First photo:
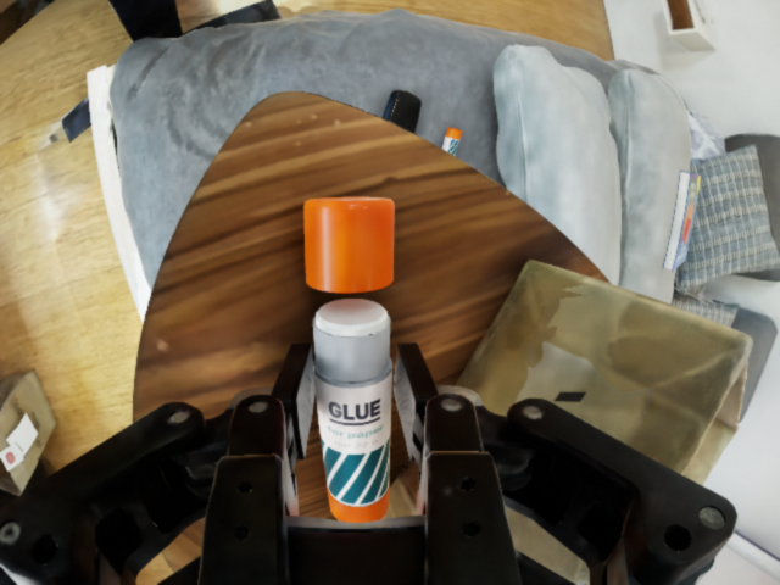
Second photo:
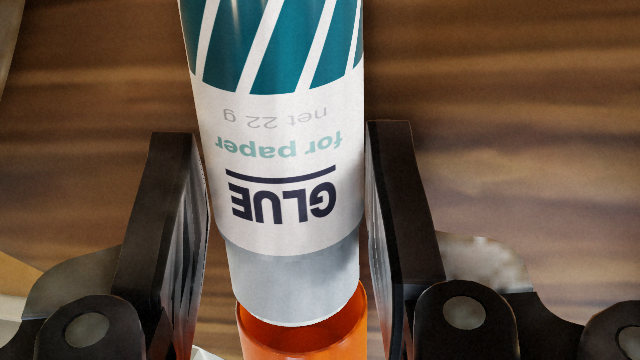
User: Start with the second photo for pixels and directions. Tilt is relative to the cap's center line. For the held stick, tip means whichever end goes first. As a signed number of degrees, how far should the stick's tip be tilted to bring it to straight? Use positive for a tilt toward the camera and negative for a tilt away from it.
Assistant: -3.2°
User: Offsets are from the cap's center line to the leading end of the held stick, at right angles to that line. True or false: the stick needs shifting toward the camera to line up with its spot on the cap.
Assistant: False
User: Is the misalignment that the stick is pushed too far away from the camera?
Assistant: No
